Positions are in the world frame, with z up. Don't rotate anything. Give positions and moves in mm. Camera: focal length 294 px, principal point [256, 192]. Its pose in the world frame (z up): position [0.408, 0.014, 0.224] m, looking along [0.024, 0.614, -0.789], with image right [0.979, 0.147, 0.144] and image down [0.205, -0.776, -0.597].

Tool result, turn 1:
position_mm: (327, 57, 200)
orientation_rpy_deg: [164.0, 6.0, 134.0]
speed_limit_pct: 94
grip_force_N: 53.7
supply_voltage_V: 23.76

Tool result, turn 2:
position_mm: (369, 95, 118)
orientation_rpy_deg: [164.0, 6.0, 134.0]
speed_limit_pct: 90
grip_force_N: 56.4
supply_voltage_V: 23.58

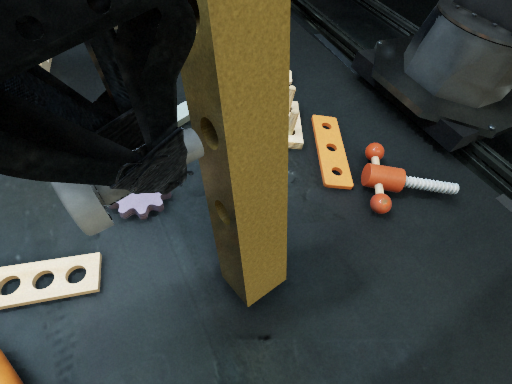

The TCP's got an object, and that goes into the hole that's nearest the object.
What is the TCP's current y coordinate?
95 mm

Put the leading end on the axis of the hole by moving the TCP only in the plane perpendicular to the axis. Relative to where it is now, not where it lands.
(-2, 2, 0)

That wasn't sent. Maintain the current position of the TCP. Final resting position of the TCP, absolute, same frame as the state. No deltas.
(369, 95, 118)

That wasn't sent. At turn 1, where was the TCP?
(327, 57, 200)
